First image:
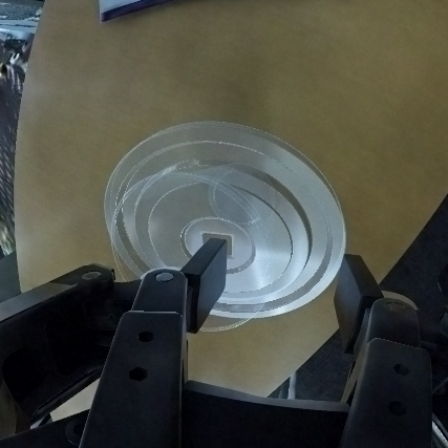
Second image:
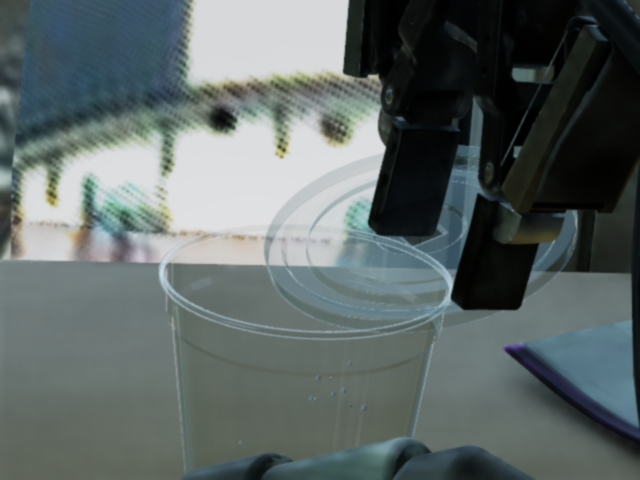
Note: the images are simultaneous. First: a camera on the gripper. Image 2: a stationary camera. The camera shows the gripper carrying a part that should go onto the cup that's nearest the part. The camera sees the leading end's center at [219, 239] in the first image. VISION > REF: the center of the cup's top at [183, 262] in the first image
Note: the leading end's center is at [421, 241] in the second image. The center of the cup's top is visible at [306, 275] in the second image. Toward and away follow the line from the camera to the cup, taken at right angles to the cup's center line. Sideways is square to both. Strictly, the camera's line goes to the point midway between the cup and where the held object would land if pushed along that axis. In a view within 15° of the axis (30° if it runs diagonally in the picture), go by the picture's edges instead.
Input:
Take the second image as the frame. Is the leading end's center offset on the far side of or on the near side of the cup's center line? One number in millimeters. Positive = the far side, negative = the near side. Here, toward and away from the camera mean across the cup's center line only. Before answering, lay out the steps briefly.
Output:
The second image: leading end at [421, 241], cup at [306, 275]
The first image: leading end at [219, 239], cup at [183, 262]
Let g be the gap along the axis, d the offset away from the second image's camera, and s the offset to the right in the second image
s ≈ 35.5 mm
In the second image it looks 13.0 mm out along the axis: 0.93 g + 0.37 d - 0.01 s = 13.0
In the first image it looks 5.0 mm across the axis (right is positive): -0.99 d - 0.12 s = 5.0
Solving: g = 18.1 mm, d = -9.4 mm
Answer: -9.4
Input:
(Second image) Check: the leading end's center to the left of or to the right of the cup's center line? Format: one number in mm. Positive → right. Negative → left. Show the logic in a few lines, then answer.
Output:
Leading end at [421, 241], cup at [306, 275]
Gap along the axis ≈ 18.0 mm
Pushed straight on, it lands at [417, 294]
Its miss has a component of 111.2 px right
Scale that way ≈ 3.13 px/mm
Offset = 111.2 / 3.13 = 35.5 mm
Answer: 35.5
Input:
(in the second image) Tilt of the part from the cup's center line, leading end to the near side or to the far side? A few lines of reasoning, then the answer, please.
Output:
If it were straight, the part would be seen about 69° from end-on
It's seen about 57° from end-on
Its rear end leans 69 - 57 = 12° to the near side, so its leading end points to the far side
Answer: Far side
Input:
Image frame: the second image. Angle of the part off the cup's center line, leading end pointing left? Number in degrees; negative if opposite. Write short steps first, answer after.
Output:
Leading end at [421, 241]
10 mm back along its center line: [417, 215]
If it were straight, that would be at [423, 211]
The difference has a component of 6.1 px left
At about 3.2 px/mm, that's 6.1 / 3.2 = 1.9 mm
Its rear end leans asin(1.9 / 10) = 11° that way, so its leading end points right
Answer: -11
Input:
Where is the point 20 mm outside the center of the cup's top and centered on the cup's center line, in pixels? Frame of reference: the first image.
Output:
[166, 282]
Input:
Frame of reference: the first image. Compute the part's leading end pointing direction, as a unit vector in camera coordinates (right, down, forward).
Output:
[0.18, -0.68, 0.71]
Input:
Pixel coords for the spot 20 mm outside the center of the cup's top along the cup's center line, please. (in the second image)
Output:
[310, 217]
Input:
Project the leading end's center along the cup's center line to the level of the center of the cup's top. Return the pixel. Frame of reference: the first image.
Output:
[232, 222]
